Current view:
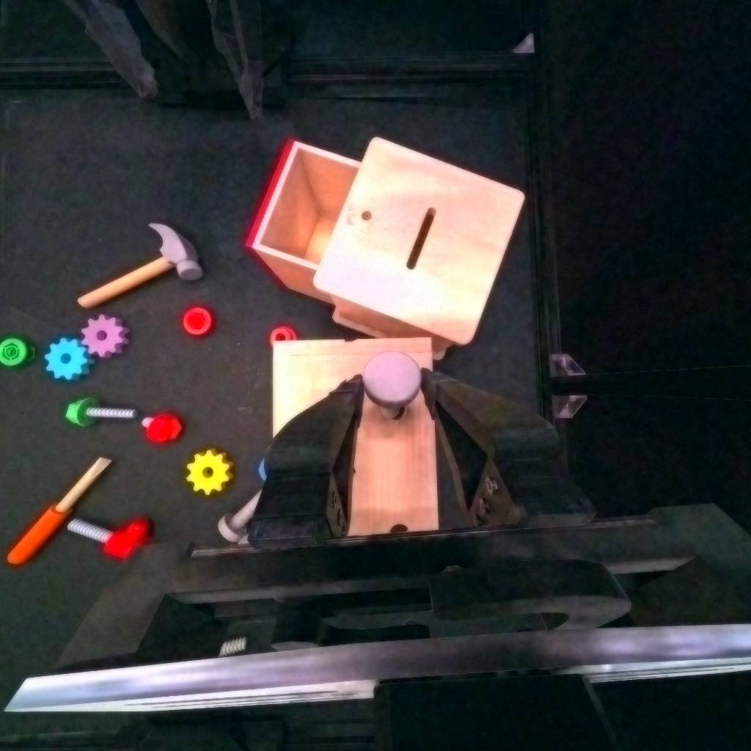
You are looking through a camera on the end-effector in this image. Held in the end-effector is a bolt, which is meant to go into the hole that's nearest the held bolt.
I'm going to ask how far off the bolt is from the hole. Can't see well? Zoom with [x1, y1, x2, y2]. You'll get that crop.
[350, 360, 450, 460]
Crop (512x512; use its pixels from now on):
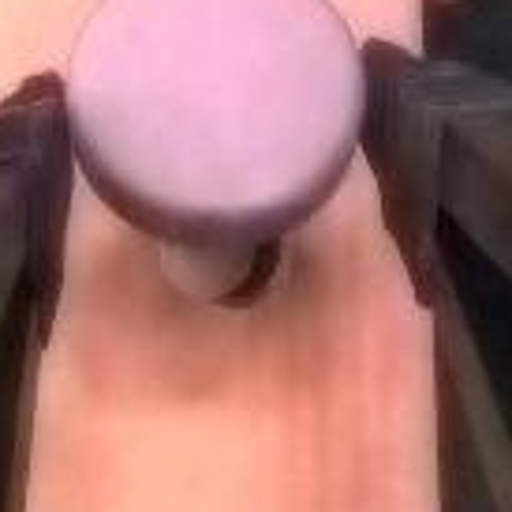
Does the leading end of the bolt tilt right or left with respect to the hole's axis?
Right
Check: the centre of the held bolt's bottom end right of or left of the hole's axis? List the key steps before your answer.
Leading end at [206, 255], hole at [237, 253]
Gap along the axis ≈ 4.6 mm
Pushed straight in, it lands at [204, 252]
Its miss has a component of 32.7 px left
Scale that way ≈ 6.53 px/mm
Offset = 32.7 / 6.53 = 5.0 mm
=> Left
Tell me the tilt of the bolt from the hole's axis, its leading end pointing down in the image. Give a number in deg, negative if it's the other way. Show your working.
Leading end at [206, 255]
50 mm back along its center line: [213, 96]
If it were straight, that would be at [236, 295]
The difference has a component of 196.5 px up in the image
At about 9.02 px/mm, that's 196.5 / 9.02 = 21.8 mm
Its rear end leans asin(21.8 / 50) = 26° that way, so its leading end points down in the image
=> 26
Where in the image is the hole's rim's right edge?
[291, 253]
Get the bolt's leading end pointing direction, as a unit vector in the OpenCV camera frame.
[0.04, 0.48, 0.88]
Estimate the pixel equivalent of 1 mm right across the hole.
6.5
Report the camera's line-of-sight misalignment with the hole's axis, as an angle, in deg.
7
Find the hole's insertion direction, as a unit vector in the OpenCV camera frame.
[-0.01, 0.05, 1.00]
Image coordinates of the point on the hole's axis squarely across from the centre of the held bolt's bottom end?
[240, 256]
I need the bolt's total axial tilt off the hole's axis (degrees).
26
